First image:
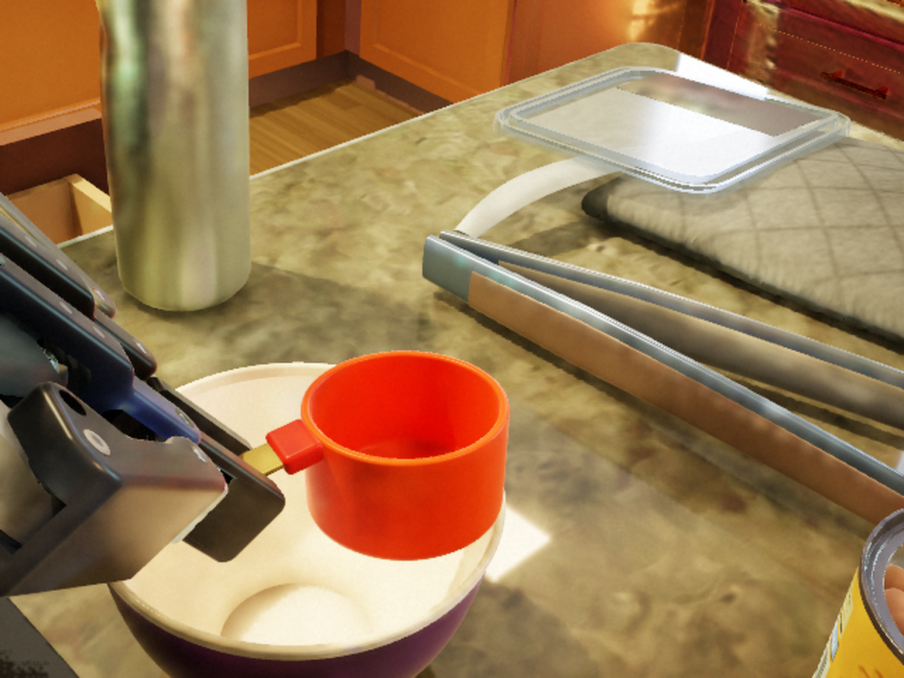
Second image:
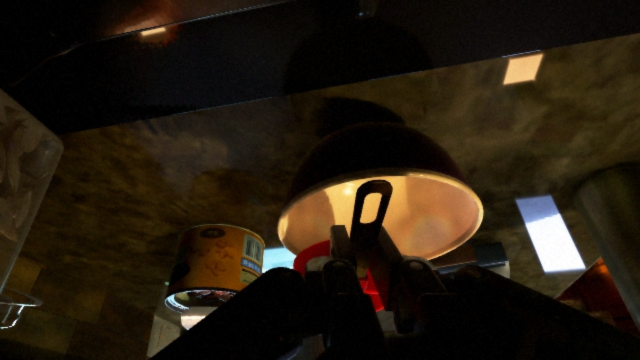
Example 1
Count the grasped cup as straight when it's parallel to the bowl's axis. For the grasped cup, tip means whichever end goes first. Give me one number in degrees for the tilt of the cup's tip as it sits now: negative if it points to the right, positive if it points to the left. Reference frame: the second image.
+7°
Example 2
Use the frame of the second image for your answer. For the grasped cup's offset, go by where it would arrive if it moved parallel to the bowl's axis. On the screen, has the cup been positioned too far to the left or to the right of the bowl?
It has been positioned too far to the left.
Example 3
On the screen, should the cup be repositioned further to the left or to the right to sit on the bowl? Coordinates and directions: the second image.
It should be repositioned further to the right.
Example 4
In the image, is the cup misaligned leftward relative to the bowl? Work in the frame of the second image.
Yes
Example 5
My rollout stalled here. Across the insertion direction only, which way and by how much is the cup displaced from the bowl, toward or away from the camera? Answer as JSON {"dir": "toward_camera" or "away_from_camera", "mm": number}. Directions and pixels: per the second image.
{"dir": "away_from_camera", "mm": 16}
